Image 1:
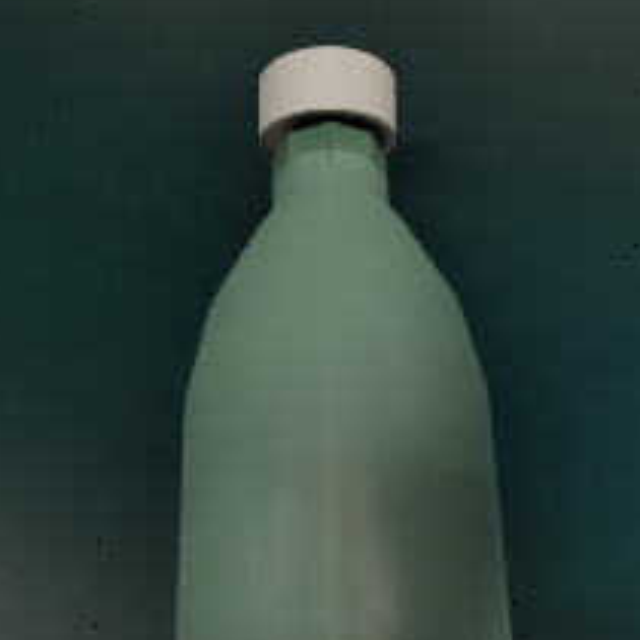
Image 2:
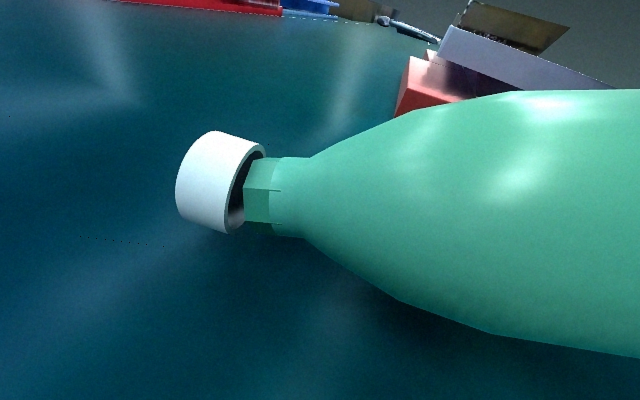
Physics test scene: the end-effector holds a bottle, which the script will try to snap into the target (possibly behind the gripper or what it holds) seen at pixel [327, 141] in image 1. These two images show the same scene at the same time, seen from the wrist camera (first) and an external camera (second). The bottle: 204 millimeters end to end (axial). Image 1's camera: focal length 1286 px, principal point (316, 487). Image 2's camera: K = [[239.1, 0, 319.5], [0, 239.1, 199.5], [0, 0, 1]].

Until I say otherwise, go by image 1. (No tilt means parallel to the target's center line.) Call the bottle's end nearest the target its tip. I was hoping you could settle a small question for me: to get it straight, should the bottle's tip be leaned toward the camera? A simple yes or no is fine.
Yes

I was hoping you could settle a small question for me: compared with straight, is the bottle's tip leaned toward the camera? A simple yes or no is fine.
No
